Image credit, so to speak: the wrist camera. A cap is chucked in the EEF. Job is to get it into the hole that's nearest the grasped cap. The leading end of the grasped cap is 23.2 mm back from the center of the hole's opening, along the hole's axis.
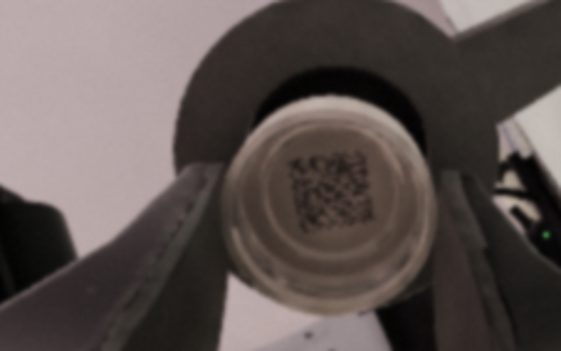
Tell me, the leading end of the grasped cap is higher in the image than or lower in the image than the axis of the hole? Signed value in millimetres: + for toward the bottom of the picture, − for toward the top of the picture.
0

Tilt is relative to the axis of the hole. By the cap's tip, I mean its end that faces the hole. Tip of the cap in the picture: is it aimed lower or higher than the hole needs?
higher

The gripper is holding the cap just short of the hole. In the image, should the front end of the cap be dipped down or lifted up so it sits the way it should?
down

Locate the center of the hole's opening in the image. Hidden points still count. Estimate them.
[337, 159]

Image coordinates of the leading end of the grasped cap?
[331, 189]

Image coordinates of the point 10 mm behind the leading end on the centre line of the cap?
[329, 208]

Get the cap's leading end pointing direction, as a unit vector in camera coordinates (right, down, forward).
[-0.03, -0.32, 0.95]

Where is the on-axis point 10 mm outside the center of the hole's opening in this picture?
[336, 171]

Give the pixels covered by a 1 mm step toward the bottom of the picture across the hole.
5.7

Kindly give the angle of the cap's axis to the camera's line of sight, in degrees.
15°

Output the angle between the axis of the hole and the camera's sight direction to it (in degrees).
11°

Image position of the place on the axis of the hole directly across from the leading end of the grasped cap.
[334, 188]

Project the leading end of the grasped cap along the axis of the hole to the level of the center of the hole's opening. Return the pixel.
[335, 160]
